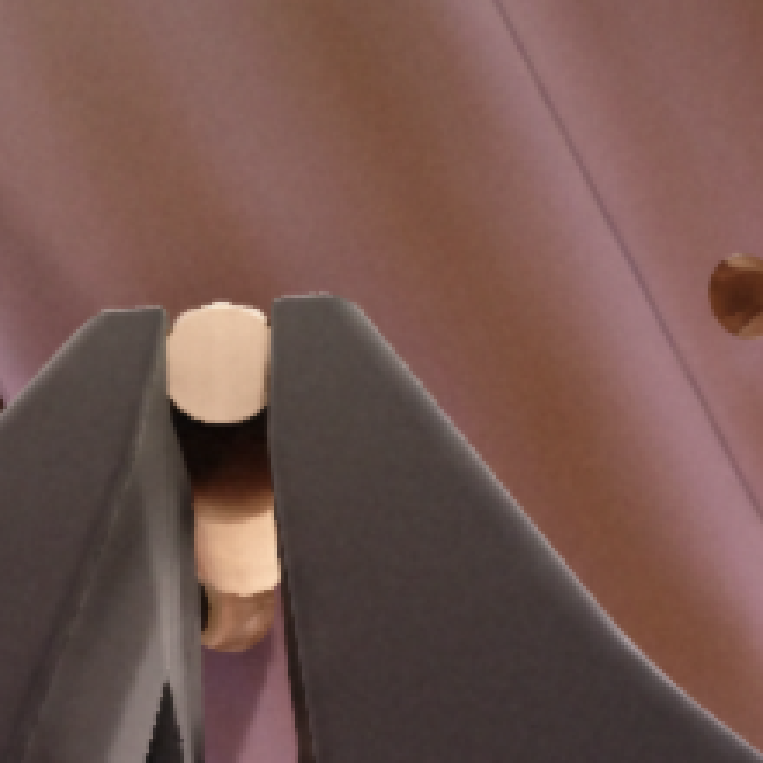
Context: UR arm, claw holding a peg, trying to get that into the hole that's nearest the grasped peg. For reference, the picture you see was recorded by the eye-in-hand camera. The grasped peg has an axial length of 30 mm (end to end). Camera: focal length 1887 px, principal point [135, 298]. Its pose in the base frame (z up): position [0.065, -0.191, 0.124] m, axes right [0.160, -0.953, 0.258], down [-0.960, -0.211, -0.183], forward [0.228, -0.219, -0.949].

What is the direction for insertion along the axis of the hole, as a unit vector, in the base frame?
[0.00, 0.00, -1.00]
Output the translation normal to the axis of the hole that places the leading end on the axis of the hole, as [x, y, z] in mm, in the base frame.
[-2.6, -1.3, 0.0]
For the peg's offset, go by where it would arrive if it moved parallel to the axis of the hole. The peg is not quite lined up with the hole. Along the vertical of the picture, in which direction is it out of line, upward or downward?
Upward
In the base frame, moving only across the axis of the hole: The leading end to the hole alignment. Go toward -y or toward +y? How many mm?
1.3 mm -y
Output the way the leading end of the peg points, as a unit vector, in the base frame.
[-0.11, -0.36, -0.93]
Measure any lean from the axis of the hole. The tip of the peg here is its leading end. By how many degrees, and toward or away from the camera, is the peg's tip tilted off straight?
18 degrees, away from the camera.
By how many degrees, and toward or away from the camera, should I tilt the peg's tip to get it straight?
18 degrees, toward the camera.
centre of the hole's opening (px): [229, 602]
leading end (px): [243, 546]
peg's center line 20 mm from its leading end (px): [230, 438]
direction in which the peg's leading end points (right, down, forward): [0.08, 0.35, 0.93]
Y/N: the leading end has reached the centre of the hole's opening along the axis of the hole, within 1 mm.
no
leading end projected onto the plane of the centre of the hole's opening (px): [214, 551]
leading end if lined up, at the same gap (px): [259, 599]
